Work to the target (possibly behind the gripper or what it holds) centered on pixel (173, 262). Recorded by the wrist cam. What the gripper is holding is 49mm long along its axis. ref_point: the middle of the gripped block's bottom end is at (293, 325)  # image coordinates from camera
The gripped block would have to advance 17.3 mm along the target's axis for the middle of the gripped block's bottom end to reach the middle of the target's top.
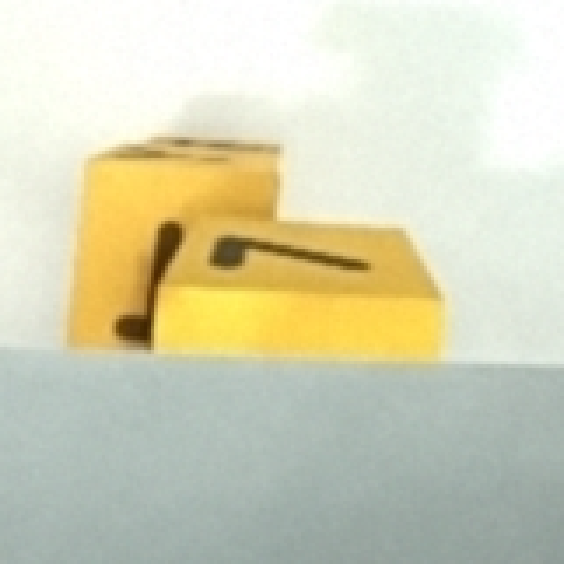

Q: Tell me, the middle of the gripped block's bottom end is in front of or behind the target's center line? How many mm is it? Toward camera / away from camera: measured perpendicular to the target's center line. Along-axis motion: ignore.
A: 4.1 mm behind
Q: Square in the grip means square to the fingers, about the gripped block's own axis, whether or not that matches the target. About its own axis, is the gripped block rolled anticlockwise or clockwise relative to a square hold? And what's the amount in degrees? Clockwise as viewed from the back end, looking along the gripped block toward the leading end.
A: 0 degrees
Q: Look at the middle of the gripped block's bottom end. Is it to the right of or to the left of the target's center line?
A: right
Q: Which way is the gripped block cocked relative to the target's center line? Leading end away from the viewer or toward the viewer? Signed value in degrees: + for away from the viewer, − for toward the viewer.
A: -3
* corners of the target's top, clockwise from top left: (85, 157), (279, 172), (260, 366), (63, 355)
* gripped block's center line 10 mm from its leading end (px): (293, 342)
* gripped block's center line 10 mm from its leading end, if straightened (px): (294, 340)
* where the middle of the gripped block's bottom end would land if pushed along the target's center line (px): (292, 302)
